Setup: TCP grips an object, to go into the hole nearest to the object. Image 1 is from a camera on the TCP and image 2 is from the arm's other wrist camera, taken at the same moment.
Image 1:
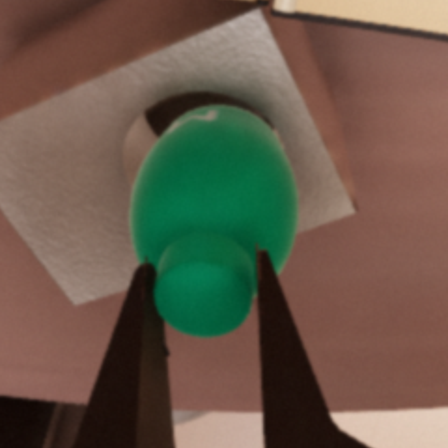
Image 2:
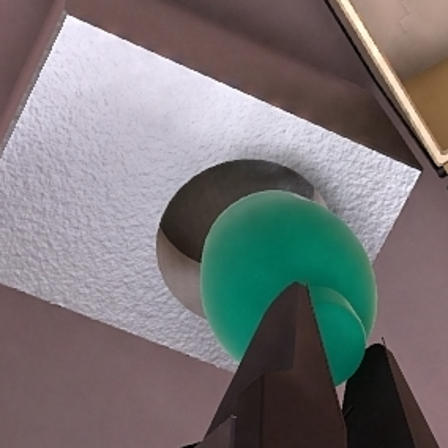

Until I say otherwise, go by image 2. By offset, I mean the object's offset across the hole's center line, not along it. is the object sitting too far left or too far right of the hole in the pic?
too far right
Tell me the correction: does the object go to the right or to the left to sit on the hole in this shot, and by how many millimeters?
To the left, 3.4 millimeters
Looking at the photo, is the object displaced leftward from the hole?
No
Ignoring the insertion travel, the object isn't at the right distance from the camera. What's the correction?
Bring it closer to the camera.
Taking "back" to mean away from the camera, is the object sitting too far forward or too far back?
too far back
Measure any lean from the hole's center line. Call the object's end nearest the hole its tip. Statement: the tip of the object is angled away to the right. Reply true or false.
false
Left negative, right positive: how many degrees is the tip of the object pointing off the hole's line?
-5°
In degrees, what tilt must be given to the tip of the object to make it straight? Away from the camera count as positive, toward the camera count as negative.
-3°
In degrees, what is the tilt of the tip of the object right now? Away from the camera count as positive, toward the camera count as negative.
+3°
